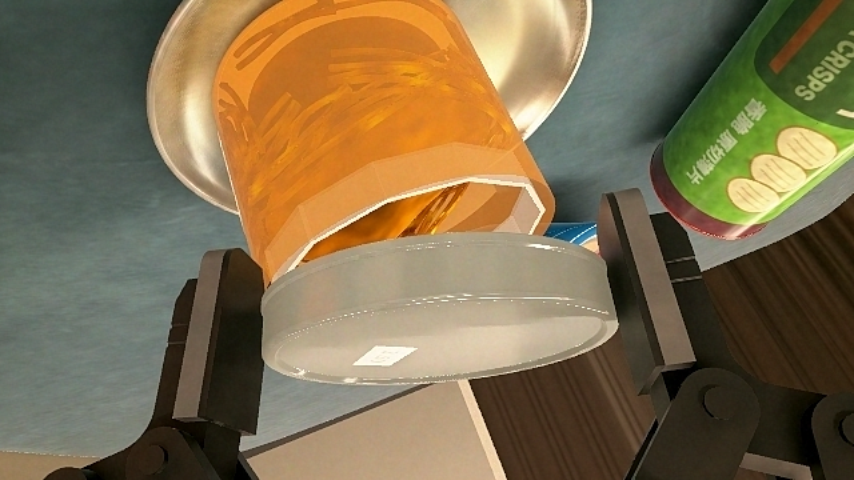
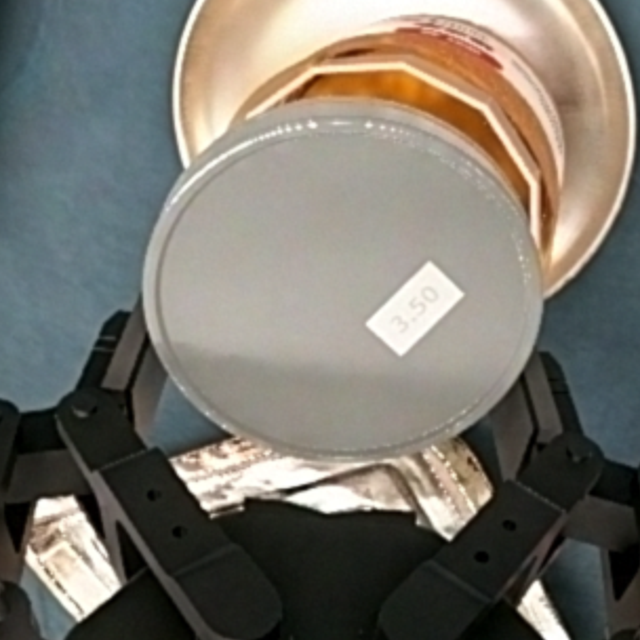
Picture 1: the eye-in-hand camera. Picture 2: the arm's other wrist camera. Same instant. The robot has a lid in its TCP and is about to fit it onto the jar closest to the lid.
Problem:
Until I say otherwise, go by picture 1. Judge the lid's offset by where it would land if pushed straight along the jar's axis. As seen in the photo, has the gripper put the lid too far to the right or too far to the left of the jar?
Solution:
It has put it too far to the right.

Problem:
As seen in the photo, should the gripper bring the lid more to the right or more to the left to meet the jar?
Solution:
It should bring it more to the left.

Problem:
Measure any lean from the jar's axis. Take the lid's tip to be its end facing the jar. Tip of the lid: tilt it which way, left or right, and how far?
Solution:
15° to the left

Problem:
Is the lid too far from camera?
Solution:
No

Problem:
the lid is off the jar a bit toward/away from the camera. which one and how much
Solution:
toward, 8.2 mm
